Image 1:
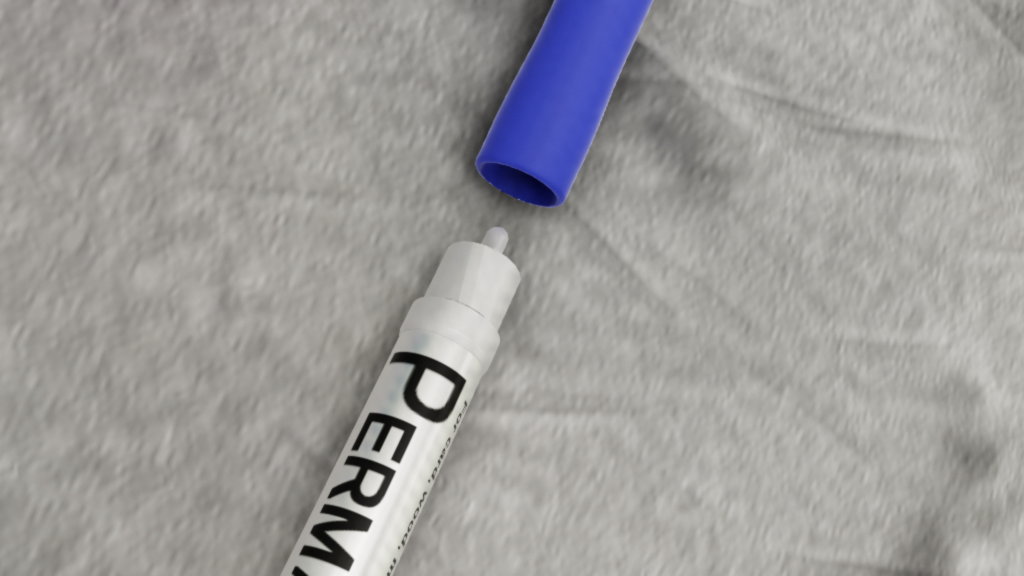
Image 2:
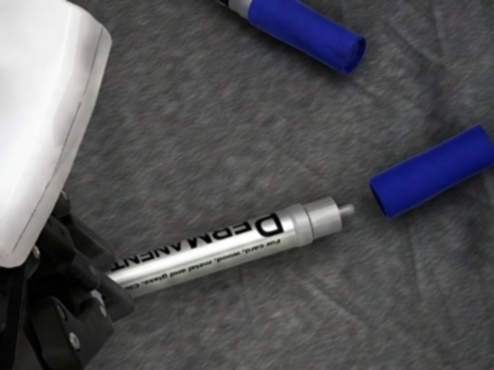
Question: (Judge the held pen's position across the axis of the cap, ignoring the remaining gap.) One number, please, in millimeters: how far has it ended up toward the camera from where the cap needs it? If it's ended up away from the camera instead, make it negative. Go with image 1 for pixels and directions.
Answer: +2.8 mm
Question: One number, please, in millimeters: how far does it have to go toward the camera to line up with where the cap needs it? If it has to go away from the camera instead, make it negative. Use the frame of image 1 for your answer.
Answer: -2.8 mm
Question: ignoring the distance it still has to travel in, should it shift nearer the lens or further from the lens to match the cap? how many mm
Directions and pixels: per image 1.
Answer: further from the lens, 2.8 mm
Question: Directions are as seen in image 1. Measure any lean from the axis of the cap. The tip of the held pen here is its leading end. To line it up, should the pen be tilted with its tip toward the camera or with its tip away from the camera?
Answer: Tilt it 15° with its tip toward the camera.
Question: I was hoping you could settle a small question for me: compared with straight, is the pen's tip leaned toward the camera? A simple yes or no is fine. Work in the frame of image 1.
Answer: No
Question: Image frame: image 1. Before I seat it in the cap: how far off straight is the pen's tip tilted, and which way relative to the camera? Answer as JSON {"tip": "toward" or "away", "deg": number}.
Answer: {"tip": "away", "deg": 15}
